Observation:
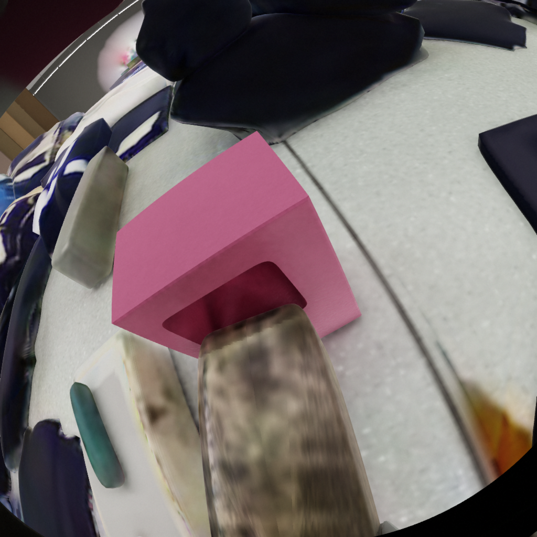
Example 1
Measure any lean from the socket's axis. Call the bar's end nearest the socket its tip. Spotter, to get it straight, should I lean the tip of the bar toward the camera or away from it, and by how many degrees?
Toward the camera, 6.4°
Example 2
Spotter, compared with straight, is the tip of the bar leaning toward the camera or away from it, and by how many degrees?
Away from the camera, 6.4°
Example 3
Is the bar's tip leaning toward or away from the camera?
It's leaning away from the camera.
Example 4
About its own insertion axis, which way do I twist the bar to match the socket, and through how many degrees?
Counterclockwise, through 5.4 degrees.
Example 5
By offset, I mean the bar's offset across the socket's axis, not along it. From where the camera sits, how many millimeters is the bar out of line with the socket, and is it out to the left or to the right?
7.4 mm, to the right
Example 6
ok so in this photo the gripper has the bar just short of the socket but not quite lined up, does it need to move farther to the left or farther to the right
farther to the left
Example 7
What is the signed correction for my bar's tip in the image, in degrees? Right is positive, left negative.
-8.2°
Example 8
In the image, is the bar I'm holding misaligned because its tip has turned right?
Yes
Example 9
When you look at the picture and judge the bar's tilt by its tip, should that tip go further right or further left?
The tip should go further left.
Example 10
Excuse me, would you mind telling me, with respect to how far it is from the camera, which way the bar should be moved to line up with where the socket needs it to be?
Nearer the camera
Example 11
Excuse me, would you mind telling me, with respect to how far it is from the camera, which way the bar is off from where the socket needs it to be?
Too far from the camera
